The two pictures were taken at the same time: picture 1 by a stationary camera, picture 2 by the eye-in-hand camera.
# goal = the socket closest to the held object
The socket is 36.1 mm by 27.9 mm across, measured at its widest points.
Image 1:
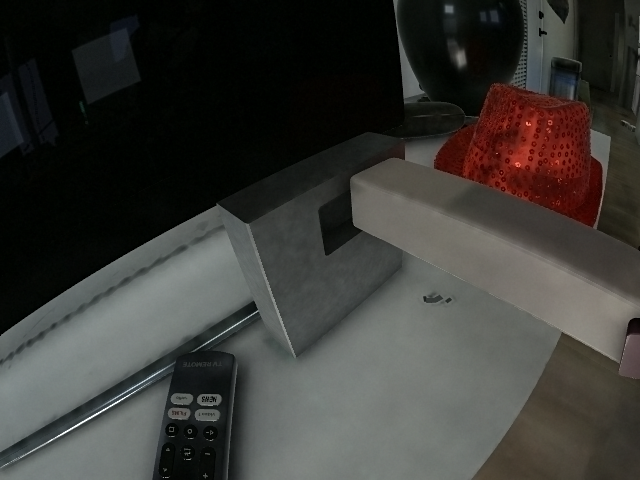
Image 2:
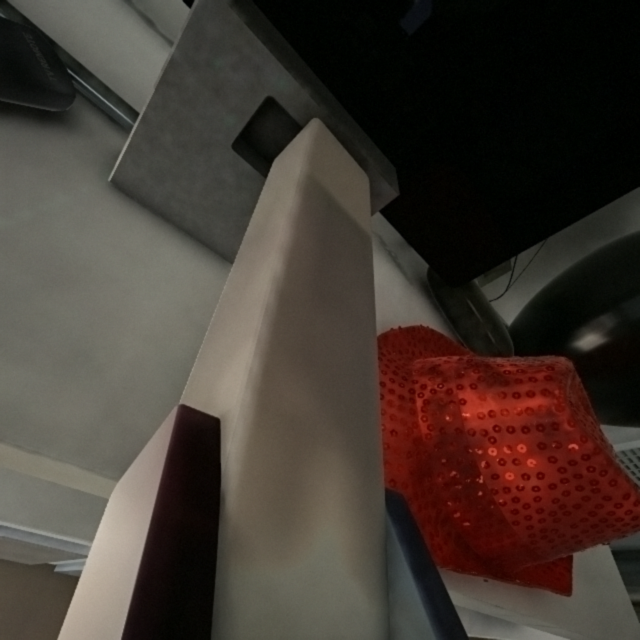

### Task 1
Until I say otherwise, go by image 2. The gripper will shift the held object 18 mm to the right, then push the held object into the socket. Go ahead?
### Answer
Not yet. That move goes the wrong way. Shift the held object 18 mm to the left. Then push it straight in.
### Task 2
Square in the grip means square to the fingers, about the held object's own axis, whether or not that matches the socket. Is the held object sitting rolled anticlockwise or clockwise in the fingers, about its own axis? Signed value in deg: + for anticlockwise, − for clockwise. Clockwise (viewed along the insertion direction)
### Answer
-6
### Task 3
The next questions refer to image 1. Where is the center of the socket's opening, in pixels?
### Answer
[348, 216]
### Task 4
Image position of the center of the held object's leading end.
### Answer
[372, 189]
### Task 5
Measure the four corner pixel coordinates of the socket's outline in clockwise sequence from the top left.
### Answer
[317, 208], [371, 176], [373, 223], [325, 257]
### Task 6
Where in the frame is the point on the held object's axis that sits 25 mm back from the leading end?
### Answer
[414, 205]
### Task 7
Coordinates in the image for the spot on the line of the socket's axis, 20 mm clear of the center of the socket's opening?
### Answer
[381, 231]
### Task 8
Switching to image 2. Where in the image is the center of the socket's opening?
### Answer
[282, 154]
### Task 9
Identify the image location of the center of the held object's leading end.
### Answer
[322, 168]
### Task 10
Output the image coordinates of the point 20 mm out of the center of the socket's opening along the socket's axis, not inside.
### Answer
[275, 176]
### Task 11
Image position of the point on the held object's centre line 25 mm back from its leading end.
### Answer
[317, 196]
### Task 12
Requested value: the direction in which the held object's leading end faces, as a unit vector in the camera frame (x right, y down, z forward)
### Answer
[0.08, -0.73, 0.67]
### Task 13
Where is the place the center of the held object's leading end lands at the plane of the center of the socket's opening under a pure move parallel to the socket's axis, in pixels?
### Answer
[322, 166]
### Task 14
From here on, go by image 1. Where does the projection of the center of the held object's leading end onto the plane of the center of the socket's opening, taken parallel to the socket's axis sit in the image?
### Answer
[368, 188]
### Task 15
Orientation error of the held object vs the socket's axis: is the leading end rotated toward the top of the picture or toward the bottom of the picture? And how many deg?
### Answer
0°
